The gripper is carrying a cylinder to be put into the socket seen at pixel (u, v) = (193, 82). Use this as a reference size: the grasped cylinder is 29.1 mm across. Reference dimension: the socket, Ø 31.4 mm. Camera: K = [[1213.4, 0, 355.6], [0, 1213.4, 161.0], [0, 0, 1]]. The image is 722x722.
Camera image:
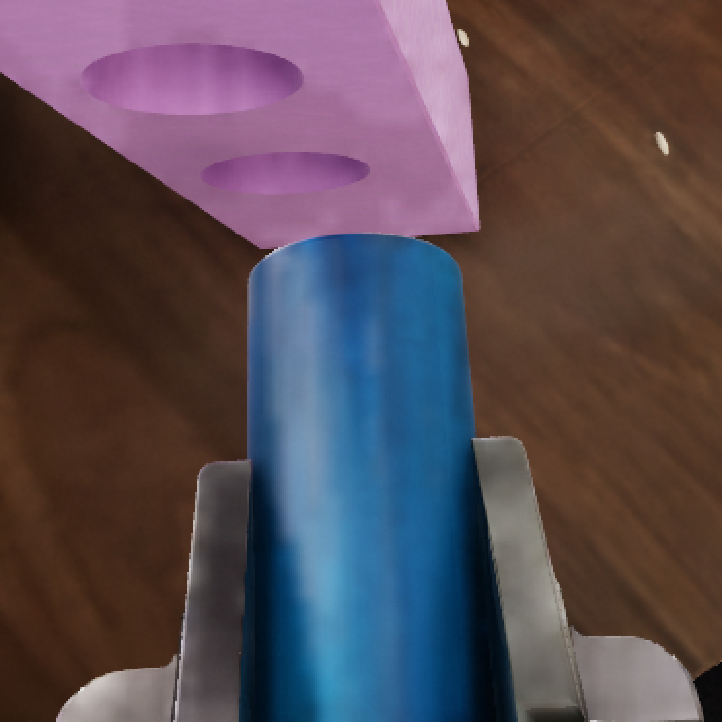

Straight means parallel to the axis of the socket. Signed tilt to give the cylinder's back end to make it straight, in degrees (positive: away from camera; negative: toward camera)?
+14°

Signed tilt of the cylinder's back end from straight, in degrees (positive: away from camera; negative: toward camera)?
-14°

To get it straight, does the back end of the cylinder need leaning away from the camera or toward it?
Away from the camera

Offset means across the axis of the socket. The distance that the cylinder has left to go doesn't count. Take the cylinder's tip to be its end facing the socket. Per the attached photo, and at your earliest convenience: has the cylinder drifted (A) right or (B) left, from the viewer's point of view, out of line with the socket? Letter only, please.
A

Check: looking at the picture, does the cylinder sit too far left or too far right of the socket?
Too far right
